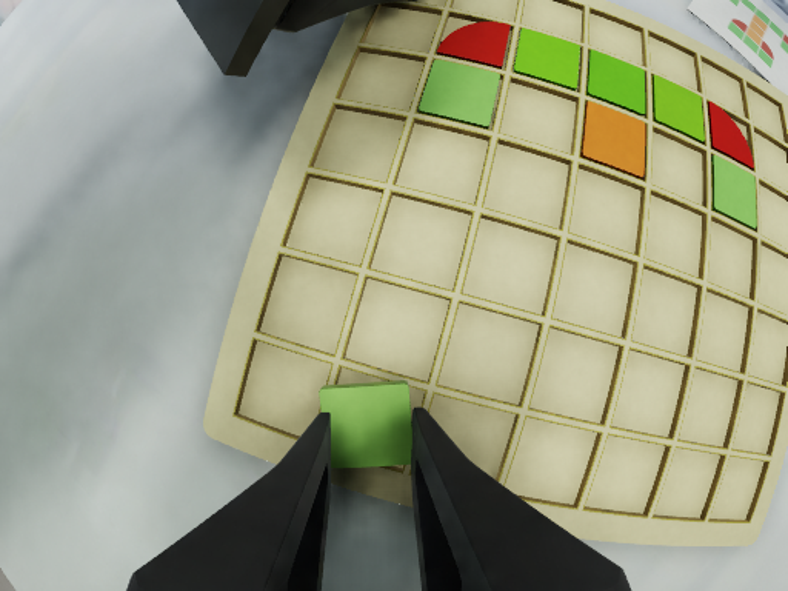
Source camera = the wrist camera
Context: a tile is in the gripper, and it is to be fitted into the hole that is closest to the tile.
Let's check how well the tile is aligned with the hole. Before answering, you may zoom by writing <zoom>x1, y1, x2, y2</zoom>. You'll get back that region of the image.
<zoom>300, 340, 470, 510</zoom>
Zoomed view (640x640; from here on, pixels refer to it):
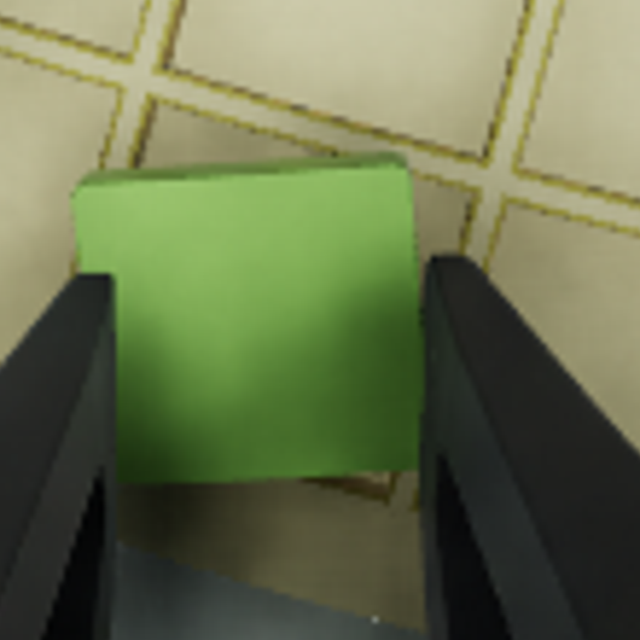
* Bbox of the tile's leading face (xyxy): [77, 148, 432, 464]
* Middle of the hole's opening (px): (267,302)
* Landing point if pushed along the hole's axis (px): (264,305)

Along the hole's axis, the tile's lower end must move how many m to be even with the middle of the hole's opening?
Hard to tell from nearly end-on: roughly 0.0010 to 0.0150 m. A side view would settle it.
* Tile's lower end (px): (257,315)
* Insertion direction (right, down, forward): [0.06, 0.13, 0.99]

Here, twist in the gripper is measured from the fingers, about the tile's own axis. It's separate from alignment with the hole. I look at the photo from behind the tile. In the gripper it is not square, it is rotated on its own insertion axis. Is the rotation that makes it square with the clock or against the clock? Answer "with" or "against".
with

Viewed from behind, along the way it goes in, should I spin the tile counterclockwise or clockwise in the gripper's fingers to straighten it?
clockwise

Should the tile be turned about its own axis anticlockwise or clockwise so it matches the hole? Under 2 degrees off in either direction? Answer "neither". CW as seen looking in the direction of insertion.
Clockwise

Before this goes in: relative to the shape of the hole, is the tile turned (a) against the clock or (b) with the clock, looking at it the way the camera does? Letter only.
a
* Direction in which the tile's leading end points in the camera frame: [0.01, -0.07, 1.00]

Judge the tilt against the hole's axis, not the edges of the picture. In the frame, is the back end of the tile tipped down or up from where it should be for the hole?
down

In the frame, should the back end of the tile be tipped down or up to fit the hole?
up
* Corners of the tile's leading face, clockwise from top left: (77,169), (409,148), (432,448), (117,464)
